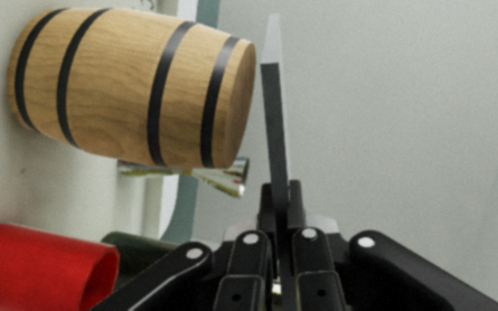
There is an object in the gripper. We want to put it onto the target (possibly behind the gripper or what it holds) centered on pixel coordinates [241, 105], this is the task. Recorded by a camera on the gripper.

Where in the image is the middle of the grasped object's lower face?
[276, 154]
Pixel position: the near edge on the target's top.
[229, 99]
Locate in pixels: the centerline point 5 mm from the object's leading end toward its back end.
[285, 153]
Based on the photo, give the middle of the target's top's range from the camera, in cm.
24.7 cm
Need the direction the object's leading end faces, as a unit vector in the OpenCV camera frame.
[-1.00, 0.07, 0.01]
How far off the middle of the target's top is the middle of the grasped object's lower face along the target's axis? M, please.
0.0278 m
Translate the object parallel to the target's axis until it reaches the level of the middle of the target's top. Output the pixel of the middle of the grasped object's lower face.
[229, 144]
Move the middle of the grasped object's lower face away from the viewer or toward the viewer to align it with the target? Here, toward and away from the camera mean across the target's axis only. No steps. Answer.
Away
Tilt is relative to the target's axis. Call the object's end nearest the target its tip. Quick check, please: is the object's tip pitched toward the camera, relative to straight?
Yes
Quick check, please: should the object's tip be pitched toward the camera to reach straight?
No
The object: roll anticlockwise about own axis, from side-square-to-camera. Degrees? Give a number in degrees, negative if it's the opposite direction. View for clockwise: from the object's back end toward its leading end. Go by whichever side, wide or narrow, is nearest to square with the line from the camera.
27
